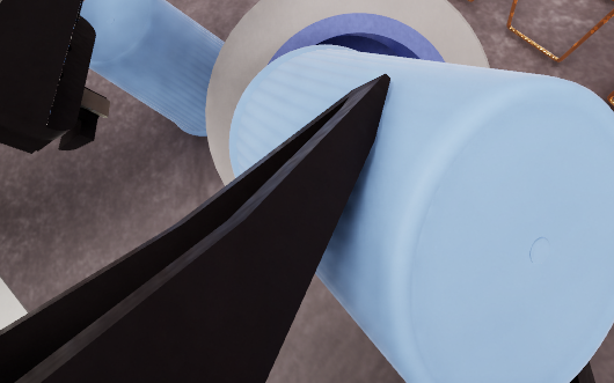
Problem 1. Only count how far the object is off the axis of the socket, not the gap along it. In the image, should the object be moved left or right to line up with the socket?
Right

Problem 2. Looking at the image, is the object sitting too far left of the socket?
Yes

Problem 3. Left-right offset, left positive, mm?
16.7 mm

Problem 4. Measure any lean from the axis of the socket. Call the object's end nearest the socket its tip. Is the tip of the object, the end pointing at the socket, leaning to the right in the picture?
No

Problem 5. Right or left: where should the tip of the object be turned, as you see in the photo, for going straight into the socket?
right

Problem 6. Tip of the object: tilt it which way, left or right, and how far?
15° to the right

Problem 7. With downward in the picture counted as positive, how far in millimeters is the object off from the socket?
+4.4 mm

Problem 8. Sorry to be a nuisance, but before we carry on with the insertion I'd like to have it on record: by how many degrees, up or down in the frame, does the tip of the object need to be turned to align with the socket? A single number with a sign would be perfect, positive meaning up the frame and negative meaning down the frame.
+4°
